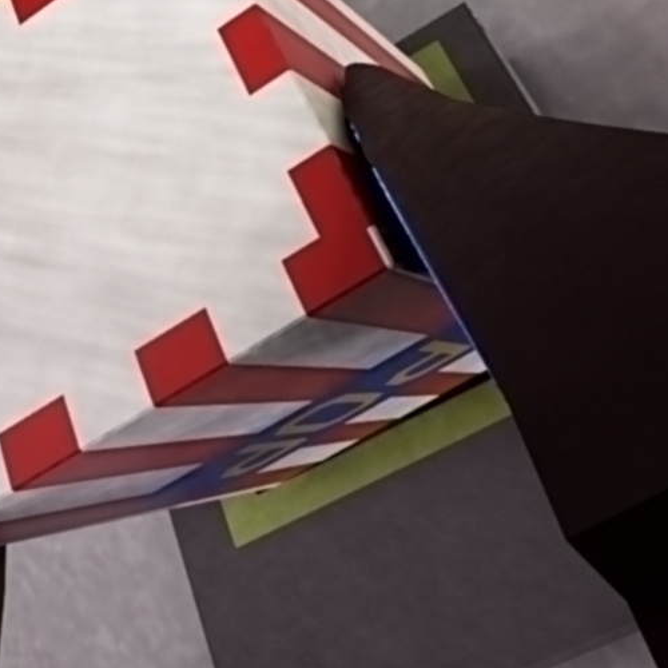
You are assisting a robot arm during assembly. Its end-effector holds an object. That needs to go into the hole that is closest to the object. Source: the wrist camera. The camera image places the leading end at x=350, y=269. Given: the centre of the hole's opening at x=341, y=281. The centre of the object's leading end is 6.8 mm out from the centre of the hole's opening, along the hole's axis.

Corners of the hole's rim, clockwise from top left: x=166, y=233, x=420, y=83, x=564, y=342, x=256, y=495
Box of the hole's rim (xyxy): [166, 83, 564, 495]
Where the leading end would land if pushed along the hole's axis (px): x=362, y=272
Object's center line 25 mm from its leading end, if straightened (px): x=300, y=253
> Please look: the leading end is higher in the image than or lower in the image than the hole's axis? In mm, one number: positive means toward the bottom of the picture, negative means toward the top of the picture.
-3
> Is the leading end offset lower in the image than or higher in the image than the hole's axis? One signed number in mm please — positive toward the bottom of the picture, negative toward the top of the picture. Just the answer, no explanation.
-3
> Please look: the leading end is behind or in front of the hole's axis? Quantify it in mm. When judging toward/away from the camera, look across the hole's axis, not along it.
4 mm in front
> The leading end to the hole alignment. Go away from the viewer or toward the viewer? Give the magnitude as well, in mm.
4 mm away
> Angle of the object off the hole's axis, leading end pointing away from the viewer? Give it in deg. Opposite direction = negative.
1
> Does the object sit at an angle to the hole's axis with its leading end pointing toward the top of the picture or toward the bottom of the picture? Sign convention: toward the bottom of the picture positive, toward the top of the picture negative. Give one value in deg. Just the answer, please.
-1
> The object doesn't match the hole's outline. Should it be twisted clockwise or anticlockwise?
clockwise
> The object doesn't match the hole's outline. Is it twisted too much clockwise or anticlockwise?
anticlockwise
